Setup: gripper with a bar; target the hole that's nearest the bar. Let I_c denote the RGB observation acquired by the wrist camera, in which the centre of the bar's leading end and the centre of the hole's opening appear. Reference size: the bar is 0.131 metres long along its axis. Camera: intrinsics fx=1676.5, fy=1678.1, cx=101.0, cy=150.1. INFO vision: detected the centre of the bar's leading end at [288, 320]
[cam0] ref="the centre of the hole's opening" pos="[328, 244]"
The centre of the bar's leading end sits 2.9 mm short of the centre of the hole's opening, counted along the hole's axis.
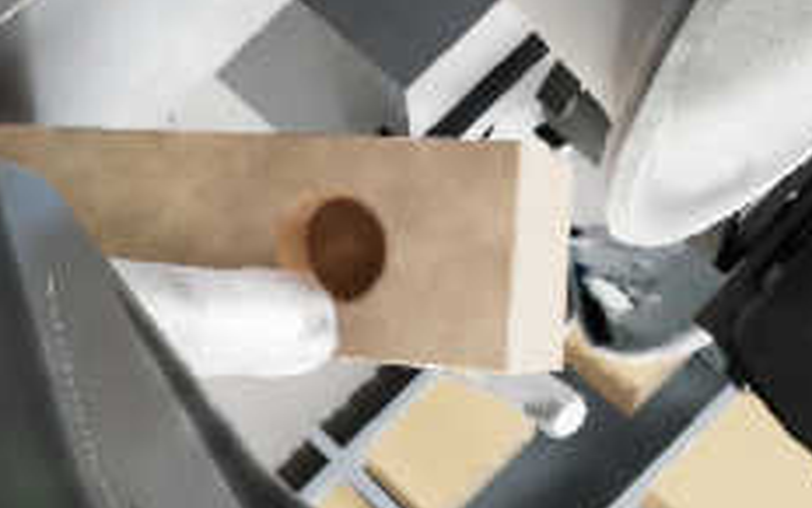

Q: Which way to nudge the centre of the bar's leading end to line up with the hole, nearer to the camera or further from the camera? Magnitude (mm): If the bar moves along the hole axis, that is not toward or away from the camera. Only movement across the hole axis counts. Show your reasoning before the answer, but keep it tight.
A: Leading end at [288, 320], hole at [328, 244]
Gap along the axis ≈ 2.9 mm
Pushed straight in, it lands at [295, 320]
Its miss has a component of 26.3 px further from the camera
Scale that way ≈ 7.25 px/mm
Offset = 26.3 / 7.25 = 3.6 mm
So: 3.6 mm nearer
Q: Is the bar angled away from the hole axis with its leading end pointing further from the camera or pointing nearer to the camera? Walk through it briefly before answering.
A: Leading end at [288, 320]
30 mm back along its center line: [219, 317]
If it were straight, that would be at [198, 318]
The difference has a component of 21.2 px nearer to the camera
At about 8.14 px/mm, that's 21.2 / 8.14 = 2.6 mm
Its rear end leans asin(2.6 / 30) = 5° that way, so its leading end points further from the camera
So: further
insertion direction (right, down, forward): [0.44, 0.10, 0.89]
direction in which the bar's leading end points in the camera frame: [0.36, 0.10, 0.93]
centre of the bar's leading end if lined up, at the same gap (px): [320, 243]
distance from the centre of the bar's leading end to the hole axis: 10.9 mm
